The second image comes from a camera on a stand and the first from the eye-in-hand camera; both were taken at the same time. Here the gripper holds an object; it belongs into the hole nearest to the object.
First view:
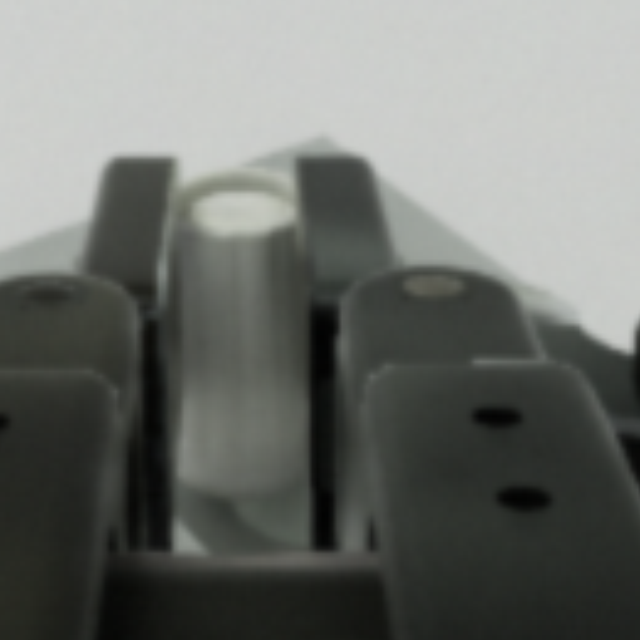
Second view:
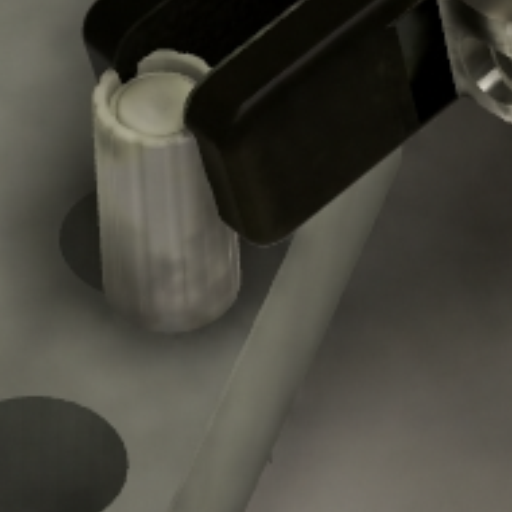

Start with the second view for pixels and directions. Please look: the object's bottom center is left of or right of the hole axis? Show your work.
Bottom at [171, 282], hole at [147, 239]
Gap along the axis ≈ 0.7 mm
Pushed straight in, it lands at [171, 287]
Its miss has a component of 26.0 px right
Scale that way ≈ 9.58 px/mm
Offset = 26.0 / 9.58 = 2.7 mm
Answer: Right

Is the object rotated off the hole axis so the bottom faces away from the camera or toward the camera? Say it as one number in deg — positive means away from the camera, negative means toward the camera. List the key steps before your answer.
If it were straight, the object would be seen about 46° from end-on
It's seen about 42° from end-on
Its back end leans 46 - 42 = 4° toward the camera, so its bottom points away from the camera
Answer: 4

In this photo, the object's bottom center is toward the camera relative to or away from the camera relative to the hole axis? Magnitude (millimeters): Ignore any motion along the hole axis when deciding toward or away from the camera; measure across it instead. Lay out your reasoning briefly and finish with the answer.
The second view: bottom at [171, 282], hole at [147, 239]
The first view: bottom at [247, 458], hole at [323, 480]
Let g be the gap along the axis, d the offset away from the second view's camera, and s the offset to the right in the second view
s ≈ 2.7 mm
In the second view it looks -4.4 mm out along the axis: 0.72 g + 0.69 d = -4.4
In the first view it looks 2.0 mm out along the axis: 0.75 g - 0.41 d - 0.52 s = 2.0
Solving: g = 0.7 mm, d = -7.1 mm
Answer: Toward, 7.1 mm
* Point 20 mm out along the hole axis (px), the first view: [323, 310]
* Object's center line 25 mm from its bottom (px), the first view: [238, 228]
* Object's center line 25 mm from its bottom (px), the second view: [160, 115]
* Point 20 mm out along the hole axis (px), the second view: [152, 97]
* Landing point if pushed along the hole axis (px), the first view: [247, 464]

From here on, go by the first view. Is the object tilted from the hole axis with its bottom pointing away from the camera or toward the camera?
Toward

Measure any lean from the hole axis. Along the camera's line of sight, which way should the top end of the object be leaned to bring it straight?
Toward the camera

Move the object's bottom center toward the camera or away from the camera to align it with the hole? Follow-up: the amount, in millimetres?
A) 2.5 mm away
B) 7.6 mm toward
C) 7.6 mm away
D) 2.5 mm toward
D

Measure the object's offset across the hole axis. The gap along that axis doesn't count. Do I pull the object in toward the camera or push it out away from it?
Pull it in toward the camera, 2.5 mm.
